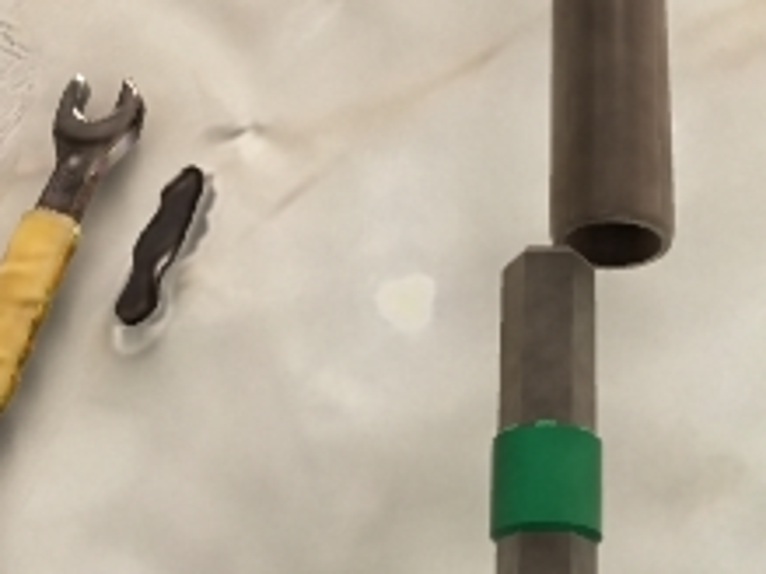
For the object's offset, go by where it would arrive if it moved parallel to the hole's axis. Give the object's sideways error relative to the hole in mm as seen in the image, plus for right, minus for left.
-6.2 mm
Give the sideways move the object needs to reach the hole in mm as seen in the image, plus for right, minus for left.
+6.2 mm
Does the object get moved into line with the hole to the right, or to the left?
right
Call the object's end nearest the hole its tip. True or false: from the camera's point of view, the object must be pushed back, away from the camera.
False
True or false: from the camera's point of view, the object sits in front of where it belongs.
False
